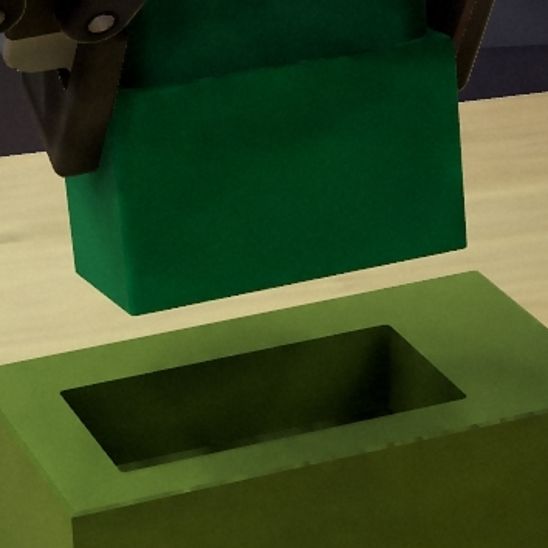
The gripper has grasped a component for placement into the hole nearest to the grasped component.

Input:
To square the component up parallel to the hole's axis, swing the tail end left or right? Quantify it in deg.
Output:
Right, 3.3°
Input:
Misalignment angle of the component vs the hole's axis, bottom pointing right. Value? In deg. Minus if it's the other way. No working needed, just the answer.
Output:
3.3
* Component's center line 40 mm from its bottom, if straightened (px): (264, 44)
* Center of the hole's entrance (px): (261, 394)
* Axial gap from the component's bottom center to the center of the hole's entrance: 25 mm
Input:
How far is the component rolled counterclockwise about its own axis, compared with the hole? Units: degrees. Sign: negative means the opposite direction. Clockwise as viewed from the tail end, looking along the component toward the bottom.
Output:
0.1
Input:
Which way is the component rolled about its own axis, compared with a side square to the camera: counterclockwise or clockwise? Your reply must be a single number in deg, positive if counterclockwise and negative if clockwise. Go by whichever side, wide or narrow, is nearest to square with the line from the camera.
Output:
20.8
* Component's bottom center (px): (269, 260)
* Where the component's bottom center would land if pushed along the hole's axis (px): (273, 389)
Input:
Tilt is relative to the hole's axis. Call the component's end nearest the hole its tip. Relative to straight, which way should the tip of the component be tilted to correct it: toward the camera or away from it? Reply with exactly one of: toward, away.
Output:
away
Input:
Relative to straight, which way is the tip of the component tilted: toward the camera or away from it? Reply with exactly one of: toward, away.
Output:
toward
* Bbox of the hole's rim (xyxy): [57, 323, 469, 473]
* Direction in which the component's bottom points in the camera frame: [0.09, 0.94, 0.33]
